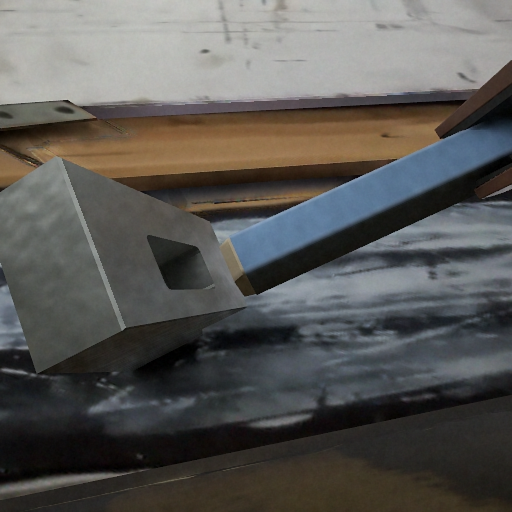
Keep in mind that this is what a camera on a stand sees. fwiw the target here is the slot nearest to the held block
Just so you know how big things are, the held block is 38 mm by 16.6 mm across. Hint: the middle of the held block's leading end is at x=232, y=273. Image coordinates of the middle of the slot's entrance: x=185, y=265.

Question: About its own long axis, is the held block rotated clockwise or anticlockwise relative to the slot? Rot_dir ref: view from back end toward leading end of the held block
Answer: clockwise
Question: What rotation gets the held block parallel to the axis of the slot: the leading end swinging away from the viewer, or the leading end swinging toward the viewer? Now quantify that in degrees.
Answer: away, 13°
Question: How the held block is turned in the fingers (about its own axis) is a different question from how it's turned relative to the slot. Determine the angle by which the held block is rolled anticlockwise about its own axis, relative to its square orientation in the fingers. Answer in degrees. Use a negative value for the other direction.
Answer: -6
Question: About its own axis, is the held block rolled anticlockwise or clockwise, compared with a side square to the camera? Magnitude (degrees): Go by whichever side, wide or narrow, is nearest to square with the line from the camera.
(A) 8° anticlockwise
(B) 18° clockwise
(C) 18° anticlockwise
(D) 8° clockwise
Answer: B
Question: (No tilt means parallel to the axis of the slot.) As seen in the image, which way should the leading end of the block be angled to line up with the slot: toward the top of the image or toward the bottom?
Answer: bottom
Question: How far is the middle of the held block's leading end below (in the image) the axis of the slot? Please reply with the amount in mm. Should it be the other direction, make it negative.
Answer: 10.9
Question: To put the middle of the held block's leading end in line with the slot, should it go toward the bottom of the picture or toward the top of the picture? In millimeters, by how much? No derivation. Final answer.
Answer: up, 10.9 mm
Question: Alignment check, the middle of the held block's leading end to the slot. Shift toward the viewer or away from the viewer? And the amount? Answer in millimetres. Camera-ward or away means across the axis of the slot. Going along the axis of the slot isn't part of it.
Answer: toward, 22.3 mm
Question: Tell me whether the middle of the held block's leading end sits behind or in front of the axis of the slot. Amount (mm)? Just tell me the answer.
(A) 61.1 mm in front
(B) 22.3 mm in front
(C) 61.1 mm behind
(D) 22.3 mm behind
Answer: D
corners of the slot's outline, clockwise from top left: x=144, y=233, x=198, y=246, x=216, y=289, x=167, y=289
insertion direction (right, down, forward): [-0.87, 0.45, 0.20]
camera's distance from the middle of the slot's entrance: 13.8 cm
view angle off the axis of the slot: 69°
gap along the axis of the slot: 7.5 mm
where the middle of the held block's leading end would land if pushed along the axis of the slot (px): x=216, y=281
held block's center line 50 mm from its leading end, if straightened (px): x=346, y=215
